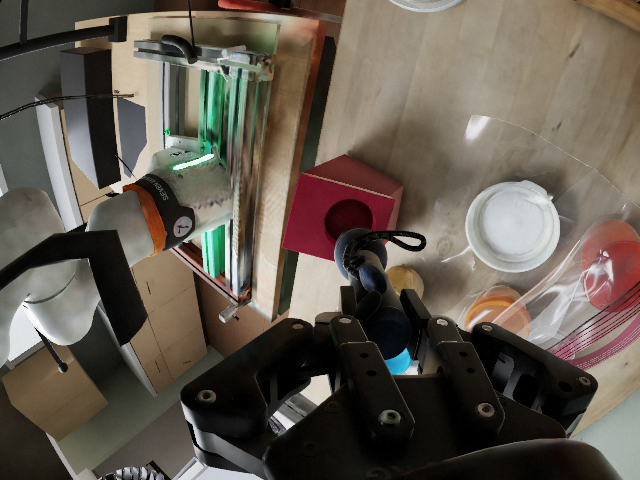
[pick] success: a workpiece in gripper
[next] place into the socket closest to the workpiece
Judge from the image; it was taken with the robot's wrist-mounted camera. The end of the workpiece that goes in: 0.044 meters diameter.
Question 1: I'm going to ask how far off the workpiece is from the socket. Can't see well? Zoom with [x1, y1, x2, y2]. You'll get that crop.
[250, 150, 470, 370]
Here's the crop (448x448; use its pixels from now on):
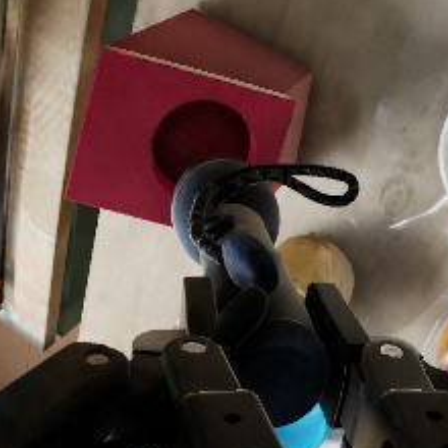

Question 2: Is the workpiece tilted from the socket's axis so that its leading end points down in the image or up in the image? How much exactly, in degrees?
down, 0.5°

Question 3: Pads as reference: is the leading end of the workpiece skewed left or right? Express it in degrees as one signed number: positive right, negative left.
1.4

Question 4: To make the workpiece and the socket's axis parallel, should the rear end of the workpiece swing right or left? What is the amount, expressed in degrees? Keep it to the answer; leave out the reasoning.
right, 0.1°

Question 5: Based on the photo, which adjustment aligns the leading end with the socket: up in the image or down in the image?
up

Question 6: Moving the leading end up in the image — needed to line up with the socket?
yes

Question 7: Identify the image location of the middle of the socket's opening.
(204, 153)

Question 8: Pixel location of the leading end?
(221, 202)

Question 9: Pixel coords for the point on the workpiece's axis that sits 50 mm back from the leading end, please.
(233, 239)

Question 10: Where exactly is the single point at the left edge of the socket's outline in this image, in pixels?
(149, 152)

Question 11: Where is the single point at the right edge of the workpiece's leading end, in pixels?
(270, 202)

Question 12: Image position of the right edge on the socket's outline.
(257, 153)

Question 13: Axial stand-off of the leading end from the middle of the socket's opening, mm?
Hard to tell from nearly end-on: about 0 to 23 mm. A side view would settle it.

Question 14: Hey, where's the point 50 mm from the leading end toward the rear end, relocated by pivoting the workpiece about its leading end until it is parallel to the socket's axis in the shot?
(233, 240)

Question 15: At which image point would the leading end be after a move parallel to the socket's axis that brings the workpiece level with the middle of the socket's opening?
(219, 195)
